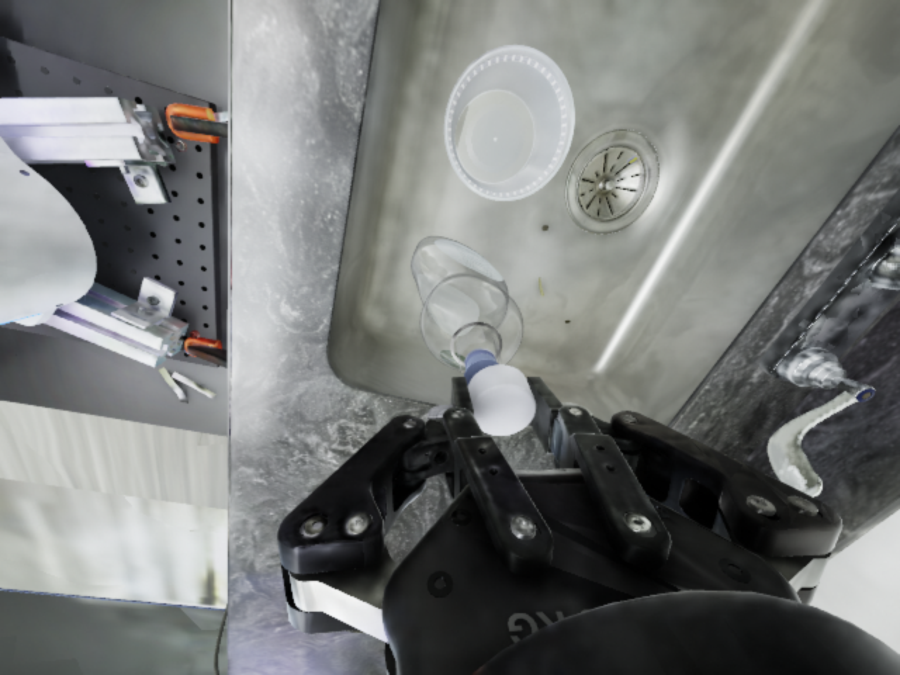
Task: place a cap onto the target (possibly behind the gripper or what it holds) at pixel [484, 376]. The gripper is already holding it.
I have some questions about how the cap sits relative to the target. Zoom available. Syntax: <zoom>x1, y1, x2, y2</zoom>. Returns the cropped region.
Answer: <zoom>410, 300, 560, 450</zoom>
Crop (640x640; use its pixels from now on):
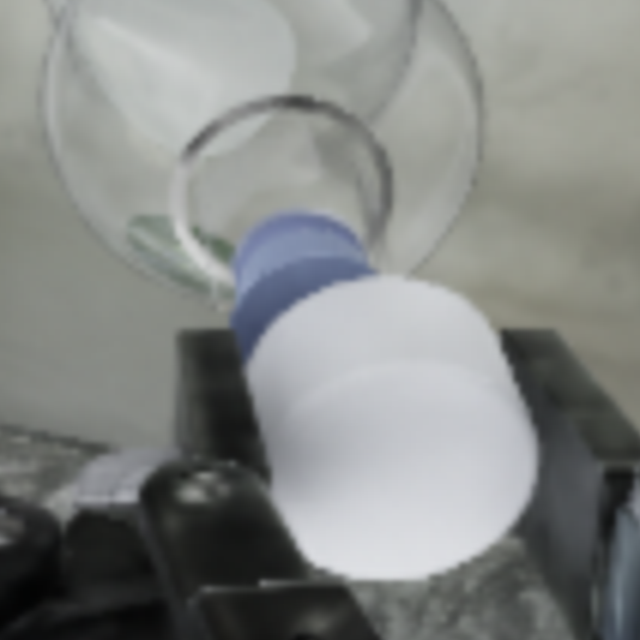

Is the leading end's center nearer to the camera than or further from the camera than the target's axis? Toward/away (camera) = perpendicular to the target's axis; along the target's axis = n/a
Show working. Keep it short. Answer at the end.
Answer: Leading end at (372, 386), target at (315, 328)
Gap along the axis ≈ 1.7 mm
Pushed straight on, it lands at (370, 378)
Its miss has a component of 61.3 px further from the camera
Scale that way ≈ 6.68 px/mm
Offset = 61.3 / 6.68 = 9.2 mm
Answer: Further

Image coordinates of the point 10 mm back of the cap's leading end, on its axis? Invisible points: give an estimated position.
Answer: (388, 438)

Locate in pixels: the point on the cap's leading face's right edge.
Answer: (501, 353)

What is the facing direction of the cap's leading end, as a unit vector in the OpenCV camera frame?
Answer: [-0.05, -0.46, 0.89]

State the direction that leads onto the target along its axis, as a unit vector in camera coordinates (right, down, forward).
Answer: [-0.04, -0.45, 0.89]

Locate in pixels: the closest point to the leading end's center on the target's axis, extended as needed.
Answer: (317, 336)

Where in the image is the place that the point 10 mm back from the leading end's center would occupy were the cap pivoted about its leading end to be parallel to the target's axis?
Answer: (388, 437)

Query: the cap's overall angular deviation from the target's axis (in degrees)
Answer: 1
